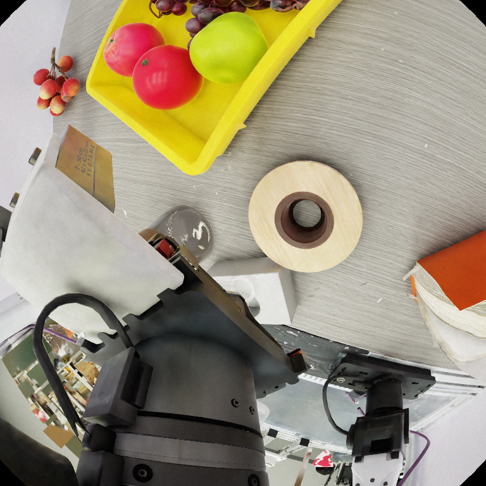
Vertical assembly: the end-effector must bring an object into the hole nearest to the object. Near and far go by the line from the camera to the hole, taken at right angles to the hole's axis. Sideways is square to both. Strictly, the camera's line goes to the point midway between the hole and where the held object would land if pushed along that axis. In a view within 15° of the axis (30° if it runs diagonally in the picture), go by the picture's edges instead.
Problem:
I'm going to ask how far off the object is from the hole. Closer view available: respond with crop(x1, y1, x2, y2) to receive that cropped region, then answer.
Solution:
crop(170, 200, 310, 340)
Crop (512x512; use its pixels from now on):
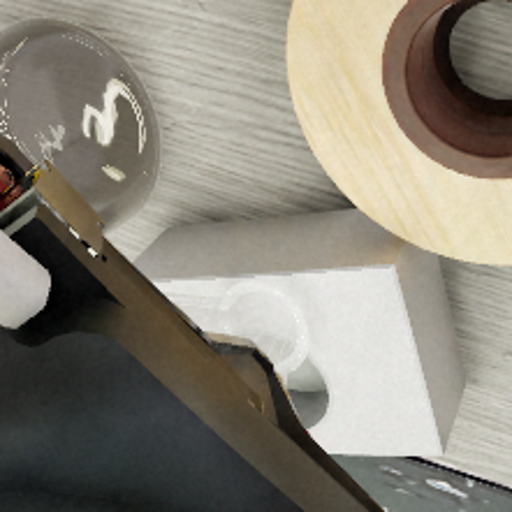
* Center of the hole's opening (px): (268, 385)
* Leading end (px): (264, 327)
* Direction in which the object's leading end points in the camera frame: [0.49, -0.26, 0.83]
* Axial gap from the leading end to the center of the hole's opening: 8.1 mm
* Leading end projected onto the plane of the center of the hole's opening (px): (273, 313)
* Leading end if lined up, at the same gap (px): (259, 399)
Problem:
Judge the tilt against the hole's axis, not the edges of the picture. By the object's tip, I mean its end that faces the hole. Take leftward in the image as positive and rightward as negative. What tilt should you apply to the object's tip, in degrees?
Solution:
10°
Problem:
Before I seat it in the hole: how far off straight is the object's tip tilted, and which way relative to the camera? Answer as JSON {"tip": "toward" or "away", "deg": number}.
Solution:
{"tip": "away", "deg": 5}
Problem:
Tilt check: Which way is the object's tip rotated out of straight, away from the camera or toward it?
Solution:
The tip is rotated 5° away from the camera.
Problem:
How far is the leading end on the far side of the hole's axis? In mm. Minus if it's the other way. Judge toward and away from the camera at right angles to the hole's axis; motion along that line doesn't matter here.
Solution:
-30.8
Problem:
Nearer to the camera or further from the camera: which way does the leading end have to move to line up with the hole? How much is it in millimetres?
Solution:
Further, 30.8 mm
